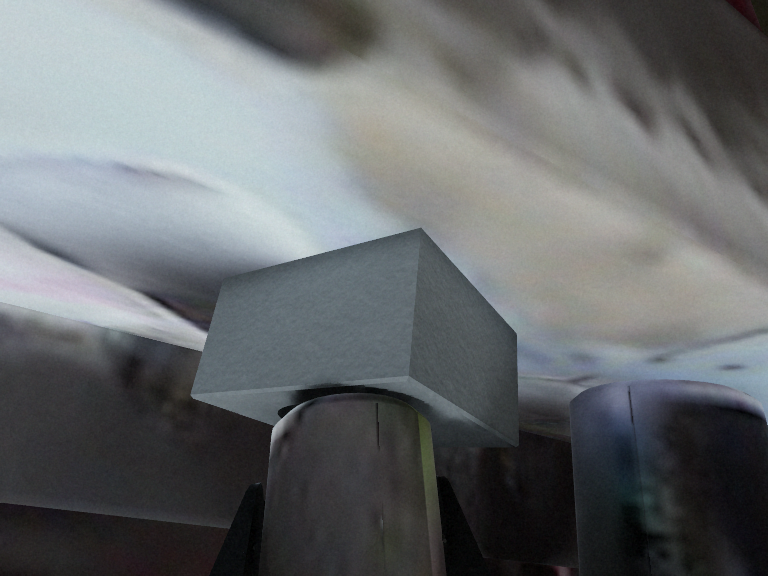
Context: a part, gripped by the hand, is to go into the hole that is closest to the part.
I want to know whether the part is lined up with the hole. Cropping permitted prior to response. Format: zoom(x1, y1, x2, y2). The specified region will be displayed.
zoom(120, 146, 550, 576)
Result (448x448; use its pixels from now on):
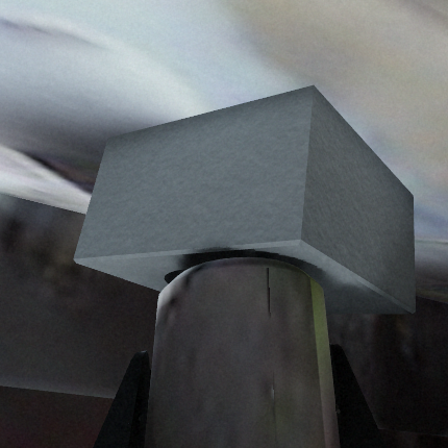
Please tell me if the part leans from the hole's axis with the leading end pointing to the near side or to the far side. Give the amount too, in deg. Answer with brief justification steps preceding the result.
If it were straight, the part would be seen about 78° from end-on
It's seen about 68° from end-on
Its rear end leans 78 - 68 = 10° to the near side, so its leading end points to the far side
So: far side, 10°
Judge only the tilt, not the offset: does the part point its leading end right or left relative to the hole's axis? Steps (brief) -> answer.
Leading end at (241, 285)
20 mm back along its center line: (241, 425)
If it were straight, that would be at (222, 426)
The difference has a component of 17.9 px right
At about 7.11 px/mm, that's 17.9 / 7.11 = 2.5 mm
Its rear end leans asin(2.5 / 20) = 7° that way, so its leading end points left
So: left
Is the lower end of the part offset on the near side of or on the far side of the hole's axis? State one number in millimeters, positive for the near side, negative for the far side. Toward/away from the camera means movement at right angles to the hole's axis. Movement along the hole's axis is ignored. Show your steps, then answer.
Leading end at (241, 285), hole at (243, 288)
Gap along the axis ≈ 2.9 mm
Pushed straight in, it lands at (243, 267)
Its miss has a component of 20.9 px to the near side
Scale that way ≈ 1.26 px/mm
Offset = 20.9 / 1.26 = 16.6 mm
So: 16.6
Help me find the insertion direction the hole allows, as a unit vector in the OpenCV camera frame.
[0.10, -0.88, 0.46]
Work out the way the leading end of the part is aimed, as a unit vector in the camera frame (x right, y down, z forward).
[-0.04, -0.80, 0.60]
